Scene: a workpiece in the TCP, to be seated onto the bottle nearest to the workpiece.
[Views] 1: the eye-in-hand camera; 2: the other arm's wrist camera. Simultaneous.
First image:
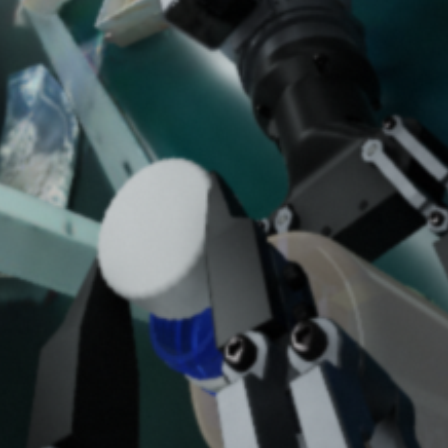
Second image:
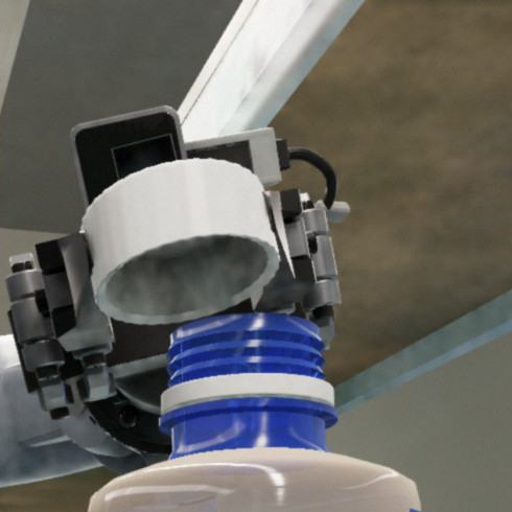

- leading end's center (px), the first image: [187, 247]
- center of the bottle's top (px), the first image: [186, 303]
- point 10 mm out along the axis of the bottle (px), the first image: [157, 290]
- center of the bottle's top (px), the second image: [245, 334]
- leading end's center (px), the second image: [188, 283]
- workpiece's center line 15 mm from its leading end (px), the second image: [171, 210]
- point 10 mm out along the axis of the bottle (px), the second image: [243, 284]
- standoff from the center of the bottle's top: 8 mm
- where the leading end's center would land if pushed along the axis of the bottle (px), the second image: [189, 326]
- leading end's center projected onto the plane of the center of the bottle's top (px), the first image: [211, 259]
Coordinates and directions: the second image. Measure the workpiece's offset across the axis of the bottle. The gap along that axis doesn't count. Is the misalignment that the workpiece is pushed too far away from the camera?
No
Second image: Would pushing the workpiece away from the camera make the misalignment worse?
No
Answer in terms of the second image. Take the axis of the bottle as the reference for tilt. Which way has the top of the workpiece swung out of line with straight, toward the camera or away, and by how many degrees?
Away from the camera, 5.8°
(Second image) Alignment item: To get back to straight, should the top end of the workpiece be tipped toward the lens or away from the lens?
The top end should be tipped 5.8° toward the lens.
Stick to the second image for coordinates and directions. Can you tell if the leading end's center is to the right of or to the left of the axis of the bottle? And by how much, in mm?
left, 11 mm
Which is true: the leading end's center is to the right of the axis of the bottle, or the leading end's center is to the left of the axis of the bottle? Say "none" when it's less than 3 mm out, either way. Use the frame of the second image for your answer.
left
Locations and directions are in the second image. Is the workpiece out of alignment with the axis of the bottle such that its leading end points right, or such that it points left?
right
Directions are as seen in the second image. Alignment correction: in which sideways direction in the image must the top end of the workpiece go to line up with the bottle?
Right
